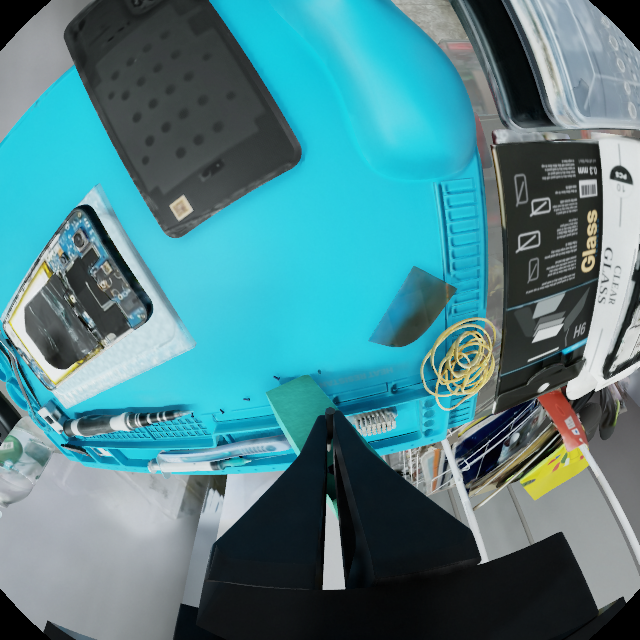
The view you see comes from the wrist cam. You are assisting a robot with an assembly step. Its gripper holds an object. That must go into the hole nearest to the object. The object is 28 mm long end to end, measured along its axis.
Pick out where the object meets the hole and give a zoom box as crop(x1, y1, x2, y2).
crop(280, 420, 380, 520)
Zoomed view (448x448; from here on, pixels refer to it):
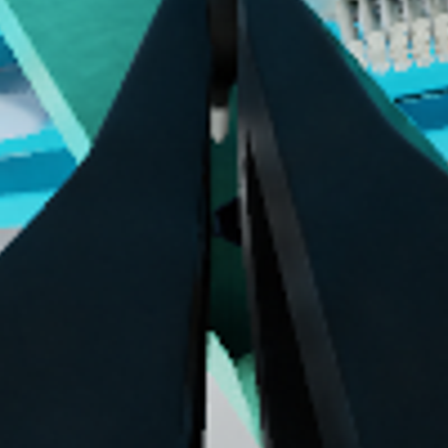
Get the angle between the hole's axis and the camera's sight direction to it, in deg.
31°
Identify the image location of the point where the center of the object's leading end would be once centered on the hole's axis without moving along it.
(237, 214)
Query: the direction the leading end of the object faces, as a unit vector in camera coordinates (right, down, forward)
[0.00, 0.86, 0.50]
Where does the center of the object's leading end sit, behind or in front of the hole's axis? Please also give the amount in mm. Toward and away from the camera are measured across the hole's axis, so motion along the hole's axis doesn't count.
behind, 9.3 mm
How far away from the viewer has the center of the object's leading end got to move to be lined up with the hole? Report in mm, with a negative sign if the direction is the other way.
-9.3
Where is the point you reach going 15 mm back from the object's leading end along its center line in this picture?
(222, 48)
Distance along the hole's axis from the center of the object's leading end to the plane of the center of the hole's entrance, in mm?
1.2 mm
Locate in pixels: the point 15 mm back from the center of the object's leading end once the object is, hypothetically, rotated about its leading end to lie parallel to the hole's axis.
(194, 48)
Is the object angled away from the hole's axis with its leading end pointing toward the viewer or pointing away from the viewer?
away
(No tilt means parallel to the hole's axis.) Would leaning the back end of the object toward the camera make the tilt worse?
Yes
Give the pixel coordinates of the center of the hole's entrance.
(239, 221)
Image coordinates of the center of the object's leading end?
(219, 138)
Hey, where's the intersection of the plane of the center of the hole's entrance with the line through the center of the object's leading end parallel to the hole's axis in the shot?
(220, 145)
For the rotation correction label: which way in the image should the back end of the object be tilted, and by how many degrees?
Left, 9°
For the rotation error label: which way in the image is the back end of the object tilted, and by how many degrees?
Right, 9°
